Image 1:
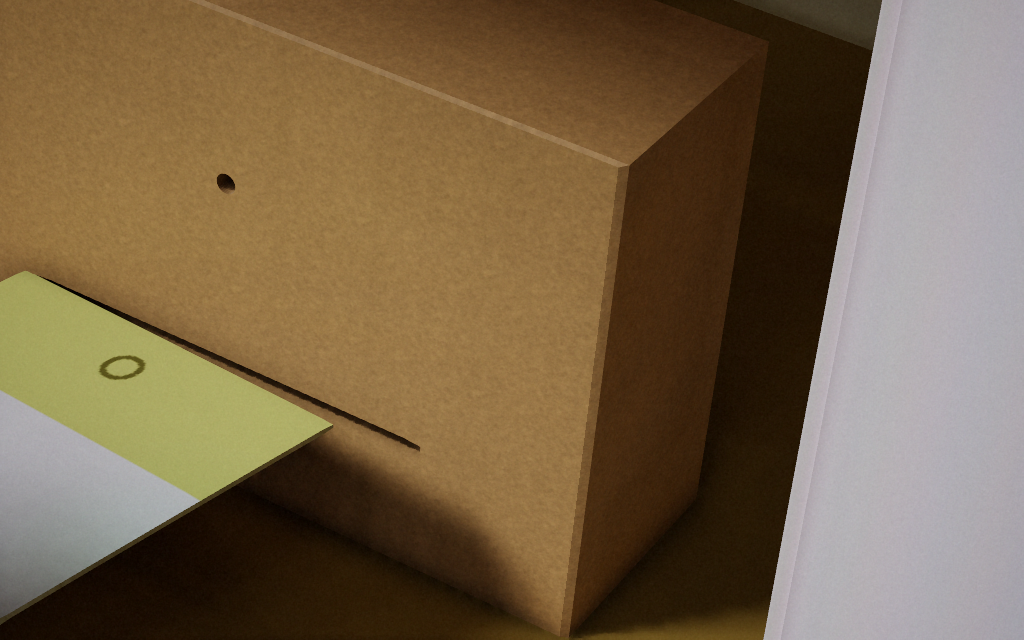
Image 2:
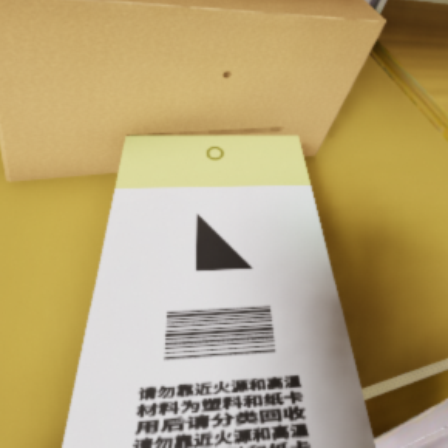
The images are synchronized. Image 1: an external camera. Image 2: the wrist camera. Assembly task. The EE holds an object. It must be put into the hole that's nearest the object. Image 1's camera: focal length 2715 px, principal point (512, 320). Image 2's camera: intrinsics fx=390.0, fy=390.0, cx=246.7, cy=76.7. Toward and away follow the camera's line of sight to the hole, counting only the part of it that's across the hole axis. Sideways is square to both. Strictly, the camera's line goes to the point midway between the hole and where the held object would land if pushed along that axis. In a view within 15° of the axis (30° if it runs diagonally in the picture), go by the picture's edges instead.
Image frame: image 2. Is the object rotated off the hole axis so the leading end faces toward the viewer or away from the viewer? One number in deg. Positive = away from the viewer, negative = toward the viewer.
3
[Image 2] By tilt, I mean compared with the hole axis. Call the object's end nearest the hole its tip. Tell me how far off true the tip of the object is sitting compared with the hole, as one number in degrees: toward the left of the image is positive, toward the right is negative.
-12°
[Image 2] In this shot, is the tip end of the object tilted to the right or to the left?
It's tilted to the right.
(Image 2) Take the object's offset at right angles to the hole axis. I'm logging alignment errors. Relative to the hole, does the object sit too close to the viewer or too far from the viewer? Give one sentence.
It sits too close to the viewer.
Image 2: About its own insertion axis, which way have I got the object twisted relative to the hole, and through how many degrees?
Counterclockwise, through 9 degrees.
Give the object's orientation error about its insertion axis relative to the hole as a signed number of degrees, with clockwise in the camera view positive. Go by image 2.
-9°
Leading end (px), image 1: (171, 344)
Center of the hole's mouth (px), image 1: (221, 365)
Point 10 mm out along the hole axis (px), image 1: (184, 395)
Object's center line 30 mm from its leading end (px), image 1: (19, 428)
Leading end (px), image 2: (214, 136)
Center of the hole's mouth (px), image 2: (210, 133)
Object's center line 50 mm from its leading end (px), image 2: (217, 250)
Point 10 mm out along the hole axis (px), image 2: (216, 149)
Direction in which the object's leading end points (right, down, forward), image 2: [-0.08, -0.65, 0.76]
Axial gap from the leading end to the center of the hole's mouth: 0.010 m
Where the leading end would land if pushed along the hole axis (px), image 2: (209, 119)
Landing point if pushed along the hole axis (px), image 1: (209, 314)
